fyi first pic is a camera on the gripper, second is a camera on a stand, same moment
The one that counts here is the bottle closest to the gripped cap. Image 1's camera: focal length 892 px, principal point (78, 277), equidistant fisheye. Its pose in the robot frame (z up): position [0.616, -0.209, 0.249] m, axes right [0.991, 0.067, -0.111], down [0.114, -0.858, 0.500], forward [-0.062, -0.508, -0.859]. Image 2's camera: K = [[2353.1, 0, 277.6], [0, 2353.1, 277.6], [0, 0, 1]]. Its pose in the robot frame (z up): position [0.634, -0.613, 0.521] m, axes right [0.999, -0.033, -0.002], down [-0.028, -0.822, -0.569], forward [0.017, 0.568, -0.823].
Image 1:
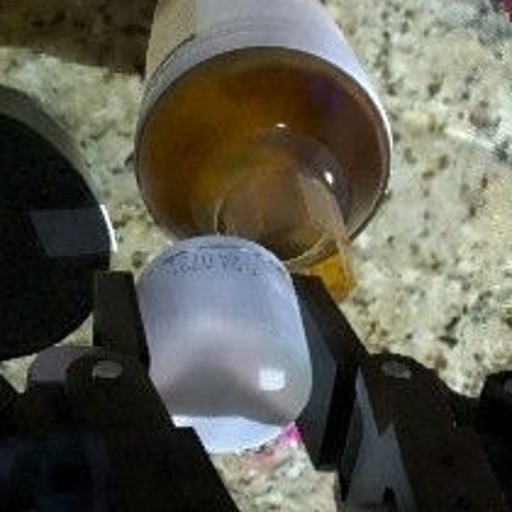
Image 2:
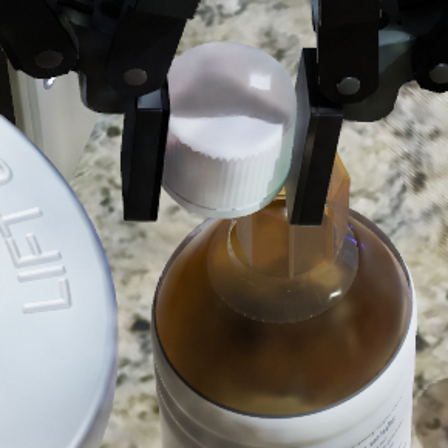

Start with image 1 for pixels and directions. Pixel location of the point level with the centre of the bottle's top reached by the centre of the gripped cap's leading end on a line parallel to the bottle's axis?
(212, 277)

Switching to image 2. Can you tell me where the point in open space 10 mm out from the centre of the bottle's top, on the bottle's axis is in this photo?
(292, 149)

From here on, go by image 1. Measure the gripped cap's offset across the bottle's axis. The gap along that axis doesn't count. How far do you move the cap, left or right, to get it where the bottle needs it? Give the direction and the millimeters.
15.9 mm right

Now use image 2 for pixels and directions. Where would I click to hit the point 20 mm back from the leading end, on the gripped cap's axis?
(225, 109)

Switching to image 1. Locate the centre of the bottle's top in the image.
(293, 276)

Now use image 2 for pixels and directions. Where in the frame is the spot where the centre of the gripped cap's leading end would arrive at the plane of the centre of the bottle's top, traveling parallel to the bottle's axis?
(222, 186)

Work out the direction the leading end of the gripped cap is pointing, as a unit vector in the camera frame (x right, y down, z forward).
[-0.06, 0.49, 0.87]

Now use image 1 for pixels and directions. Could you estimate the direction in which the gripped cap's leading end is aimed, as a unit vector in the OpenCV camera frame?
[0.06, -0.58, 0.81]

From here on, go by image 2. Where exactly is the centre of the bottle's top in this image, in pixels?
(292, 176)

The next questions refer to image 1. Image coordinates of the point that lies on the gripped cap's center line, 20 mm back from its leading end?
(220, 376)

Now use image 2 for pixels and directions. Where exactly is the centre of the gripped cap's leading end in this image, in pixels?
(221, 159)

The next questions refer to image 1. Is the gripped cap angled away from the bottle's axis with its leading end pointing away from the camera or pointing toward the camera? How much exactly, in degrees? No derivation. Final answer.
toward, 6°

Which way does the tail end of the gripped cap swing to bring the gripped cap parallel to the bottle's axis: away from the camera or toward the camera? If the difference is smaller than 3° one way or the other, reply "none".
toward

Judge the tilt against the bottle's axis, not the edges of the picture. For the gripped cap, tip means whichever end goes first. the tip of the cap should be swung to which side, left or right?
right

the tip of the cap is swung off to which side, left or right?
left

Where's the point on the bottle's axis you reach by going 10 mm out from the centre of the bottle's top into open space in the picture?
(299, 303)

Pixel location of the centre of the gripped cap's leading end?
(213, 304)

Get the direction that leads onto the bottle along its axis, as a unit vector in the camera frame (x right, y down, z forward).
[0.11, -0.50, 0.86]

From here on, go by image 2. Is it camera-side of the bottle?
Yes.

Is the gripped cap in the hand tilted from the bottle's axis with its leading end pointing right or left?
left

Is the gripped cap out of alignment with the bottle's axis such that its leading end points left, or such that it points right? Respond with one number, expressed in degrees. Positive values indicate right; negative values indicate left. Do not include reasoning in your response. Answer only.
-4
